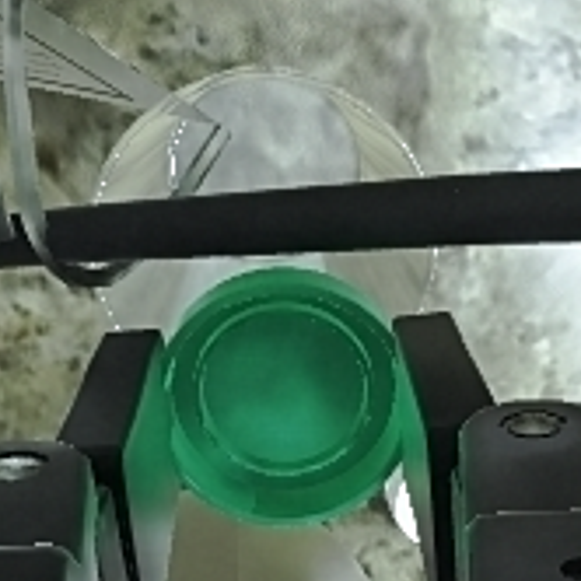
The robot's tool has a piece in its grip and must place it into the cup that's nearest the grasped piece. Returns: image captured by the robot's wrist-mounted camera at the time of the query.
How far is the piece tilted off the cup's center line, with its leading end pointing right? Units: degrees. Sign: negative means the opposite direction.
0.7
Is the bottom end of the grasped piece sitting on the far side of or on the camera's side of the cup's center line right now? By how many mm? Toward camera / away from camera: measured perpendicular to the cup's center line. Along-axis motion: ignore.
Far side, 9.5 mm
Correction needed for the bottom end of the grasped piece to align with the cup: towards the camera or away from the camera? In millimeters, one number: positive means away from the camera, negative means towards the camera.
-9.5
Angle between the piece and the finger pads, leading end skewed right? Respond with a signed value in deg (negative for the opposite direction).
-0.2
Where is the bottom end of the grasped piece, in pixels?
(283, 384)
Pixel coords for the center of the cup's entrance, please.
(262, 248)
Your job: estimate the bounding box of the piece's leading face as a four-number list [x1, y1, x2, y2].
[159, 264, 407, 495]
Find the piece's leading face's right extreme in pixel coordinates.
(407, 380)
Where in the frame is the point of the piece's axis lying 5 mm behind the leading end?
(283, 397)
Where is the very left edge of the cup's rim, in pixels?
(94, 249)
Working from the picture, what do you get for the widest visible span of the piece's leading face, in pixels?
247 px
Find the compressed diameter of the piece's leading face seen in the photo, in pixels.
229 px
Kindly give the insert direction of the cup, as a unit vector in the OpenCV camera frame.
[-0.05, -0.05, 1.00]
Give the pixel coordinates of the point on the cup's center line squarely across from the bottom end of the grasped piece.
(261, 310)
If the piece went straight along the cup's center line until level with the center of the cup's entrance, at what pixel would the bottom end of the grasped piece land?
(279, 308)
